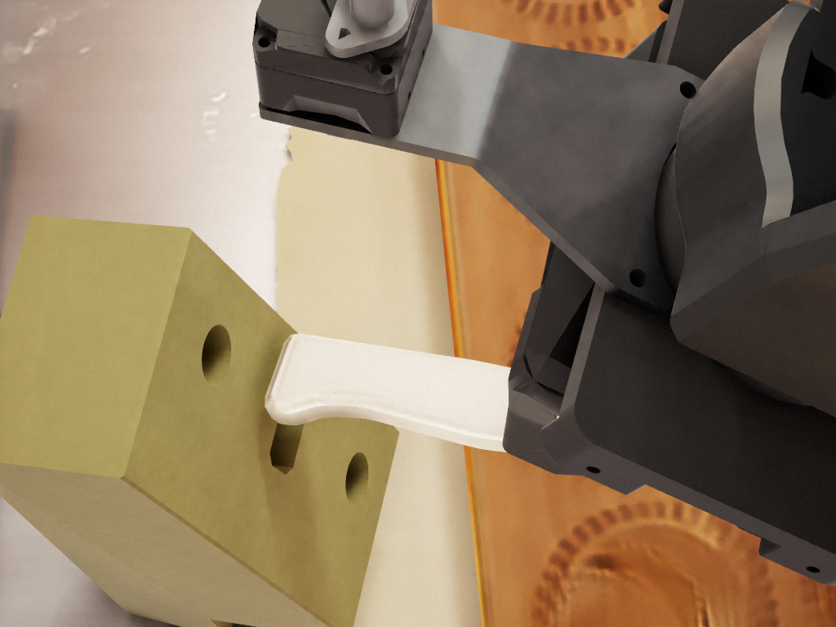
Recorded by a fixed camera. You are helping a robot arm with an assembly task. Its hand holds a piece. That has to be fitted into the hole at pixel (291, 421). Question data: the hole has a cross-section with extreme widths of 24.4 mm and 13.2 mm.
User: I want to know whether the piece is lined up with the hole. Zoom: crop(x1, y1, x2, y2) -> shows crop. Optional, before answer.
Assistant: crop(70, 137, 560, 627)
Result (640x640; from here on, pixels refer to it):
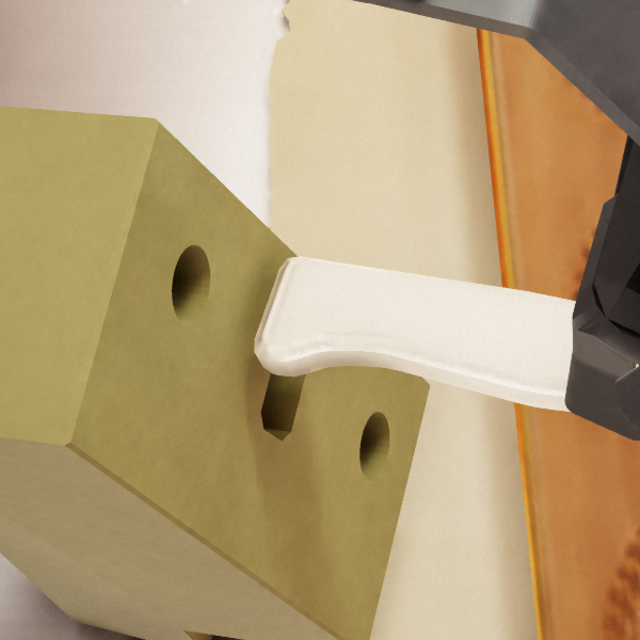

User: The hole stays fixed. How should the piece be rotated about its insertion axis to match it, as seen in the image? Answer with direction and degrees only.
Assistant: counterclockwise 10 degrees

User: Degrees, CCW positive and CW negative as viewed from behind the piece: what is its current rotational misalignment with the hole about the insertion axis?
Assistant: -10°

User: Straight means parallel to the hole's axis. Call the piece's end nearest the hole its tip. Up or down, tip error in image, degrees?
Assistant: Up 4°

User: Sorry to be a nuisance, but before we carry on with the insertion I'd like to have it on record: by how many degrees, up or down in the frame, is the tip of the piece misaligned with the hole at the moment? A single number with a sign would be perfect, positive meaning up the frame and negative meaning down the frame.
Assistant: +4°

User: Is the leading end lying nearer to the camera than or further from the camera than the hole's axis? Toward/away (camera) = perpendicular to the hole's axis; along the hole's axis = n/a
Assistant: nearer

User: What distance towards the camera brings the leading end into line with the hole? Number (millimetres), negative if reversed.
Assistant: -13.2

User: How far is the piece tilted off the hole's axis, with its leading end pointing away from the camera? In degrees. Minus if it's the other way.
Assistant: -7

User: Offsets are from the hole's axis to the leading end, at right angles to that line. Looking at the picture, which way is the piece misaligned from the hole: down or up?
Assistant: Up

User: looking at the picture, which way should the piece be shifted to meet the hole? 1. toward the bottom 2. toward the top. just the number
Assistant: 1
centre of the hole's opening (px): (289, 371)
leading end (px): (270, 311)
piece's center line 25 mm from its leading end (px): (408, 336)
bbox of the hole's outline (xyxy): [261, 302, 316, 439]
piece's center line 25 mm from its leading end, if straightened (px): (403, 325)
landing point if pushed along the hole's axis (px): (261, 310)
